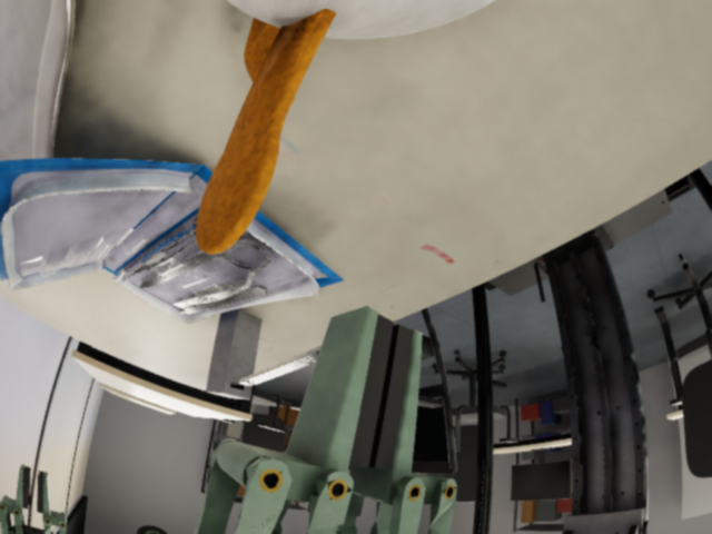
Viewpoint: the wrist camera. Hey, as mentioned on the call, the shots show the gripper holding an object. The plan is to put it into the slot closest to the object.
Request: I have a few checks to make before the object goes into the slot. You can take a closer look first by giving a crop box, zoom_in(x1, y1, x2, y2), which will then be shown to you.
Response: zoom_in(200, 310, 320, 430)
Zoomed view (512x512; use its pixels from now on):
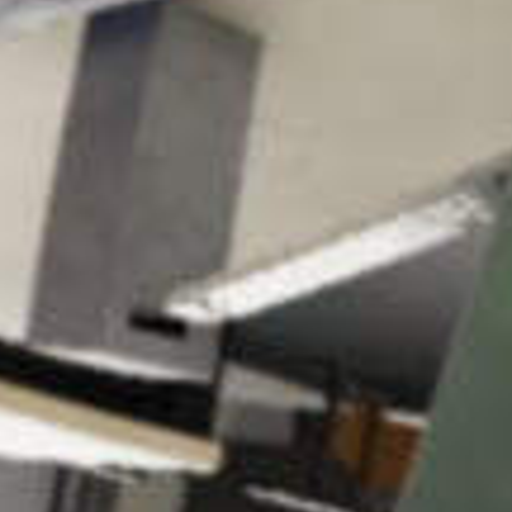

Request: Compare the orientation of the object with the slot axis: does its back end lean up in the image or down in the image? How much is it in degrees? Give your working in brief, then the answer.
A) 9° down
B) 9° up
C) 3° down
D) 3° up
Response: Leading end at (186, 312)
50 mm back along its center line: (338, 253)
If it were straight, that would be at (420, 312)
The difference has a component of 58.4 px up in the image
At about 7.79 px/mm, that's 58.4 / 7.79 = 7.5 mm
Its back end leans asin(7.5 / 50) = 9° that way, so its leading end points down in the image
Final answer: B

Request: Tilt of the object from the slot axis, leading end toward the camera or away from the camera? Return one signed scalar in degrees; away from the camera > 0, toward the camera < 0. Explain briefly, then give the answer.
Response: Leading end at (186, 312)
50 mm back along its center line: (338, 253)
If it were straight, that would be at (420, 312)
The difference has a component of 68.7 px toward the camera
At about 5.6 px/mm, that's 68.7 / 5.6 = 12.3 mm
Its back end leans asin(12.3 / 50) = 14° that way, so its leading end points away from the camera
Final answer: 14

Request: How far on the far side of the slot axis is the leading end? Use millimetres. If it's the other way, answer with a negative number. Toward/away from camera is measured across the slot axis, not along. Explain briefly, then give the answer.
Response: Leading end at (186, 312), slot at (158, 321)
Gap along the axis ≈ 19.0 mm
Pushed straight in, it lands at (117, 310)
Its miss has a component of 40.7 px toward the camera
Scale that way ≈ 4.89 px/mm
Offset = 40.7 / 4.89 = 8.3 mm
Final answer: -8.3

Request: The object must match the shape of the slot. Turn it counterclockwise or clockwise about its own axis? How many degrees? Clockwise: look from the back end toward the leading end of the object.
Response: 2° counterclockwise
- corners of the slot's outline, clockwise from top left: (131, 300), (188, 316), (184, 341), (127, 326)
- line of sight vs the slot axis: 36°
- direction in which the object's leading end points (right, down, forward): [-0.65, 0.43, 0.63]
